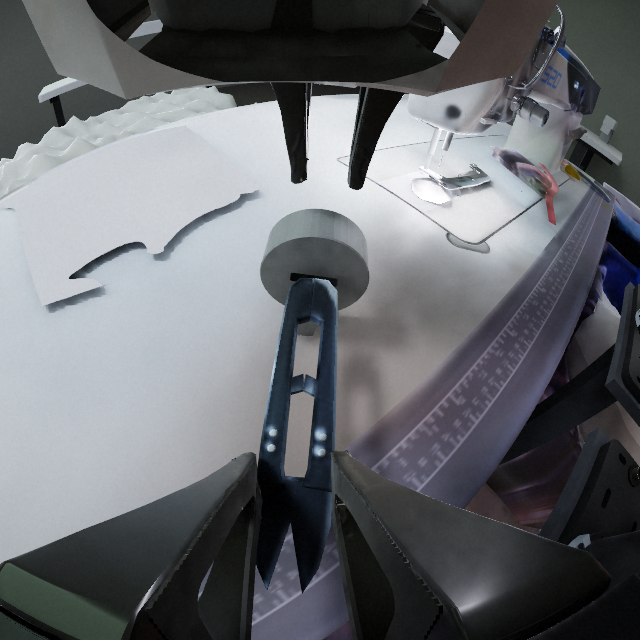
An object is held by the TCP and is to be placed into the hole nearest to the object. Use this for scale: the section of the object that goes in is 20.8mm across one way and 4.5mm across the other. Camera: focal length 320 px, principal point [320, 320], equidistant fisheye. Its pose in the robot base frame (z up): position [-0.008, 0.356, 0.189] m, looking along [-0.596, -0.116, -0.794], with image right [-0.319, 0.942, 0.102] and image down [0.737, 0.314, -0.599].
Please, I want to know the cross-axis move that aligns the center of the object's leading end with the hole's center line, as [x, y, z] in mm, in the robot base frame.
[0.0, 0.0, -3.2]
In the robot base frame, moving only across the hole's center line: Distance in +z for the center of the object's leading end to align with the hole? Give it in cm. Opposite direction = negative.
-0.3
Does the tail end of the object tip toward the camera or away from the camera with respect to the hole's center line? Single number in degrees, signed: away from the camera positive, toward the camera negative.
0
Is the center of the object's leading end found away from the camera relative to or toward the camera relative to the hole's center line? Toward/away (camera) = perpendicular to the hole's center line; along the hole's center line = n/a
Toward
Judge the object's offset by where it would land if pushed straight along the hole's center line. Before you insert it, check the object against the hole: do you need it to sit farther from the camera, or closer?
Farther
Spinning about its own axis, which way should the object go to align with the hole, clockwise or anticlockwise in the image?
It should go clockwise.
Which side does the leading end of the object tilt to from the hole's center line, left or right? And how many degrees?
0°
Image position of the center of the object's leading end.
[314, 281]
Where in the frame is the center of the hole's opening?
[314, 279]
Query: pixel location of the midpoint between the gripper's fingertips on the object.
[294, 470]
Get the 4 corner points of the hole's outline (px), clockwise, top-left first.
[290, 272], [339, 278], [336, 287], [289, 280]
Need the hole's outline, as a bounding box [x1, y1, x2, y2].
[289, 272, 339, 287]
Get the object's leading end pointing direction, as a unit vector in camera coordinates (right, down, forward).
[0.06, -0.79, 0.61]
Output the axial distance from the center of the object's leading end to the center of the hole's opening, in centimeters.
0.4
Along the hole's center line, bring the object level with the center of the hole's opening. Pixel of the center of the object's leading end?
[314, 274]
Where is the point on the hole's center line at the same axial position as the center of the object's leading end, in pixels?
[313, 285]
